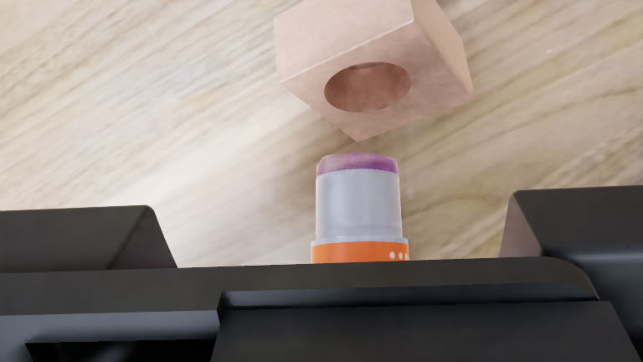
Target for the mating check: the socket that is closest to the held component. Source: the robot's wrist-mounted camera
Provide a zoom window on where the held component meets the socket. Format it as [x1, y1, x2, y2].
[210, 0, 520, 310]
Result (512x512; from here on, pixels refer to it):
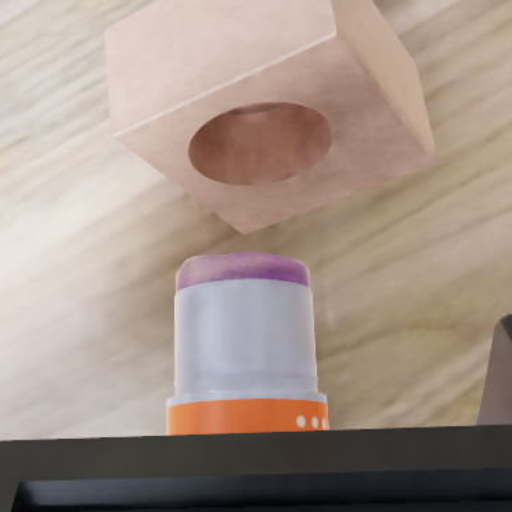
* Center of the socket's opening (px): (260, 146)
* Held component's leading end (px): (241, 263)
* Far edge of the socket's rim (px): (264, 184)
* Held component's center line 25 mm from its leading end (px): (245, 404)
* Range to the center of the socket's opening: 18.4 cm
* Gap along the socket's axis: 24.4 mm
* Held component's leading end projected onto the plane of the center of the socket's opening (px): (227, 148)
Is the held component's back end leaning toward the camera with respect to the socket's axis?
No
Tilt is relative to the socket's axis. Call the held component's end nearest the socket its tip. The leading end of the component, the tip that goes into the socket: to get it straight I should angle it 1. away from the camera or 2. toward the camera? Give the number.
1
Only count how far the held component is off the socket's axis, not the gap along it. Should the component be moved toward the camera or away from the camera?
away from the camera
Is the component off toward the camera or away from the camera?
toward the camera
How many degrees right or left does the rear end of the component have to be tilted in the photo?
5.4° right.
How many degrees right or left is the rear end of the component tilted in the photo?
5.4° left.
